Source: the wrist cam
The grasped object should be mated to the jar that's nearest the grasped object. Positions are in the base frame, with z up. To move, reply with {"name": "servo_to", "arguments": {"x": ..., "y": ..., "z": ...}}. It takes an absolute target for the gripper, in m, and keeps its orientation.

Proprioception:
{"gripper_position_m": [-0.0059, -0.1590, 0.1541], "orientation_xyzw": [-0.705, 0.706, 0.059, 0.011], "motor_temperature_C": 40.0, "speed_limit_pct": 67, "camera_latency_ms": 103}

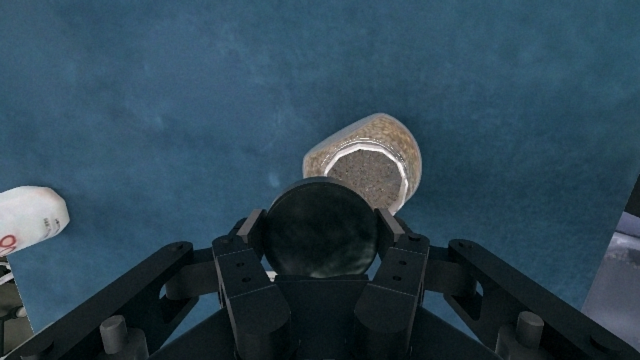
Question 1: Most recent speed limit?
67%
